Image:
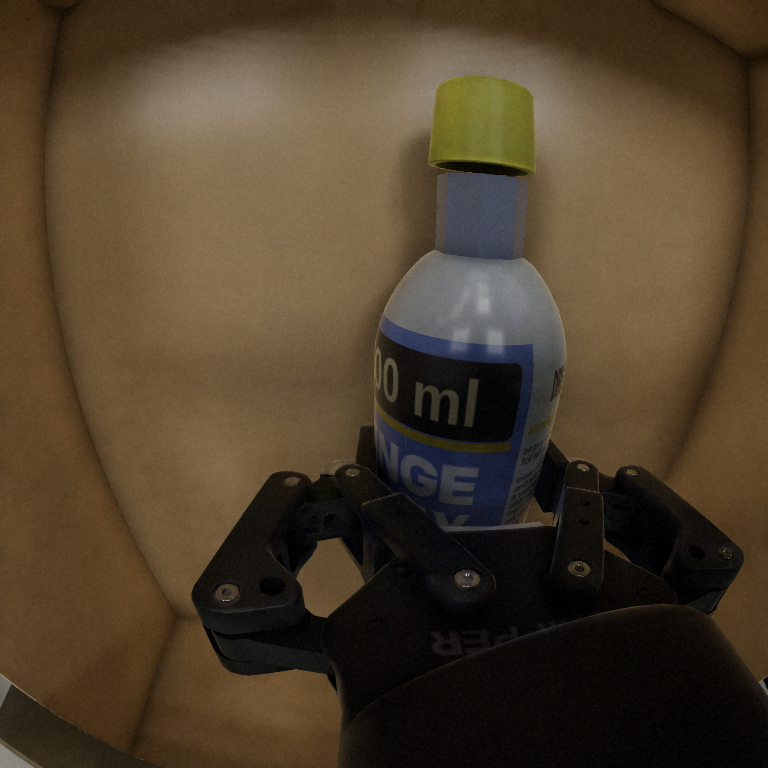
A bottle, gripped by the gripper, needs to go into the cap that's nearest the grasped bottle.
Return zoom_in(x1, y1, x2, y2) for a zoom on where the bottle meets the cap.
zoom_in(330, 150, 650, 470)
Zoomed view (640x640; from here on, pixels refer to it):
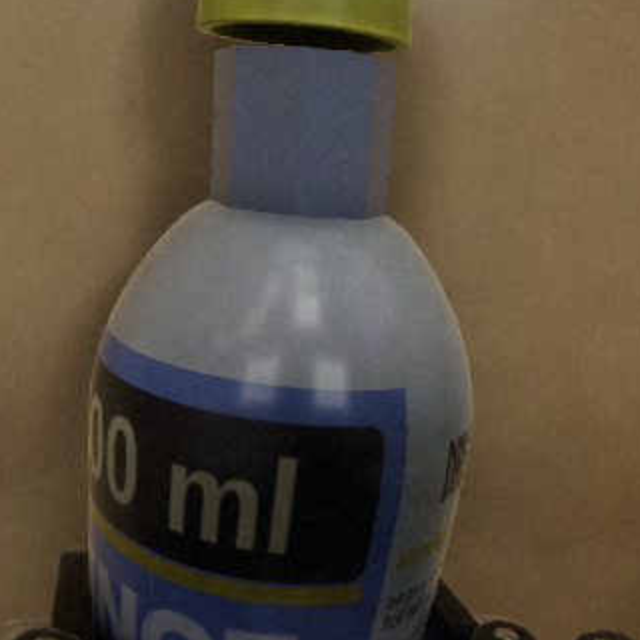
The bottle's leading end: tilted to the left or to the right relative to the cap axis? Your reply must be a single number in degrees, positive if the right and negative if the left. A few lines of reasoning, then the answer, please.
Leading end at (305, 55)
50 mm back along its center line: (285, 358)
If it were straight, that would be at (278, 357)
The difference has a component of 7.1 px to the right
At about 5.92 px/mm, that's 7.1 / 5.92 = 1.2 mm
Its back end leans asin(1.2 / 50) = 1° that way, so its leading end points to the left
So: -1
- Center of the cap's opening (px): (303, 37)
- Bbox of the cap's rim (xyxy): [209, 23, 397, 51]
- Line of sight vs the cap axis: 83°
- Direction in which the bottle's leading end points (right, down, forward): [0.01, -0.90, -0.43]
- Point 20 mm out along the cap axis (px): (294, 159)
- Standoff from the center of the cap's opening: 3.1 mm
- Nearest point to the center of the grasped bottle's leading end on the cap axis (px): (302, 56)
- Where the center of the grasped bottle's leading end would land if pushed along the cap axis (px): (306, 36)
